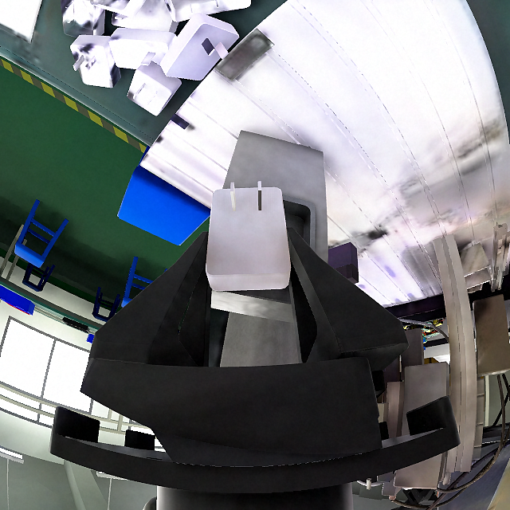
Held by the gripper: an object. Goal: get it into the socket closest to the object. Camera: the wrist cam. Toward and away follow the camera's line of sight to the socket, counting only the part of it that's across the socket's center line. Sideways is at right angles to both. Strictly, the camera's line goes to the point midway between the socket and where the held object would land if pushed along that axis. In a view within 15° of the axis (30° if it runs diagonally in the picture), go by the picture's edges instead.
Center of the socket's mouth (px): (277, 235)
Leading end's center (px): (248, 242)
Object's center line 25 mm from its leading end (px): (246, 210)
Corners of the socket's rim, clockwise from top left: (250, 191), (310, 206), (308, 286), (235, 271)
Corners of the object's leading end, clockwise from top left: (215, 206), (280, 203), (289, 289), (209, 291)
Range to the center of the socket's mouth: 15.5 cm
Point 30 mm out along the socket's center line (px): (293, 203)
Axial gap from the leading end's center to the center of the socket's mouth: 11 mm
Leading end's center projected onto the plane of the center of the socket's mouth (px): (245, 252)
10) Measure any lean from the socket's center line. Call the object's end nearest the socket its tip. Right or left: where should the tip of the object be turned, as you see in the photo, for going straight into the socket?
left
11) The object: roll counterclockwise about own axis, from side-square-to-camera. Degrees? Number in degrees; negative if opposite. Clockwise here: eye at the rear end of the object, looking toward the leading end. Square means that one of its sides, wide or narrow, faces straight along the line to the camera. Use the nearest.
-2
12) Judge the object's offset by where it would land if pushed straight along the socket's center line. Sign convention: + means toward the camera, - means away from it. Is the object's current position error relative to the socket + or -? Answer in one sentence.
The error is +.
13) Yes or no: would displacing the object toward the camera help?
No
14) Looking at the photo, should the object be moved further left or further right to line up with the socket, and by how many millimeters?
Further right, 13 mm
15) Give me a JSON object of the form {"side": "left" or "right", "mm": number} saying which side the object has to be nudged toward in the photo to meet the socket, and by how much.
{"side": "right", "mm": 13}
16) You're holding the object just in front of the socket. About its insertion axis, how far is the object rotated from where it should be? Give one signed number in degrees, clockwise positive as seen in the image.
-9°
